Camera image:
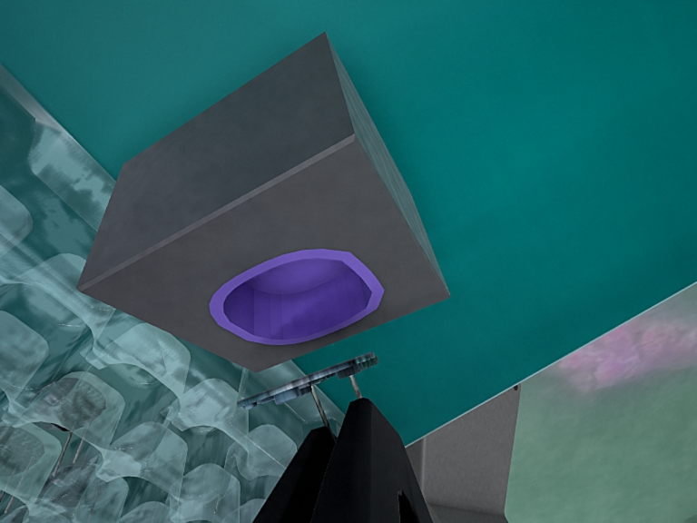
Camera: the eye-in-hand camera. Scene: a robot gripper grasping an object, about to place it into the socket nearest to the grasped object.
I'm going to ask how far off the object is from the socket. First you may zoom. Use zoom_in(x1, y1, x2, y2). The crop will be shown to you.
zoom_in(110, 170, 430, 490)
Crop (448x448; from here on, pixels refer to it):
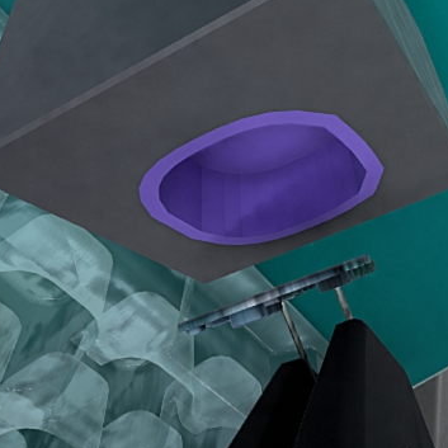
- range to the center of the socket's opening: 7.7 cm
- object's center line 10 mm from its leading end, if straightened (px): [283, 372]
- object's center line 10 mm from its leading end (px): [302, 369]
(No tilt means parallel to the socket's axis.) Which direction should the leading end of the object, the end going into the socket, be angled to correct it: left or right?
right
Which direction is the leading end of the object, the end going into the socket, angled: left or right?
left
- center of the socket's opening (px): [264, 187]
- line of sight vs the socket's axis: 56 degrees
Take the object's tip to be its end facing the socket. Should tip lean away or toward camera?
away
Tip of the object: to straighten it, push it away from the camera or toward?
Away
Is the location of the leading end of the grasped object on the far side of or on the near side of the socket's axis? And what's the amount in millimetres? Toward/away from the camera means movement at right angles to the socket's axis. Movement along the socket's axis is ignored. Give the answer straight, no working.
0.4 mm to the near side
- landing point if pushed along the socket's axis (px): [267, 185]
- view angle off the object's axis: 90 degrees
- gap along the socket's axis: 15.3 mm
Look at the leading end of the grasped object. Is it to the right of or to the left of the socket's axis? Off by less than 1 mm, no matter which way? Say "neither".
neither
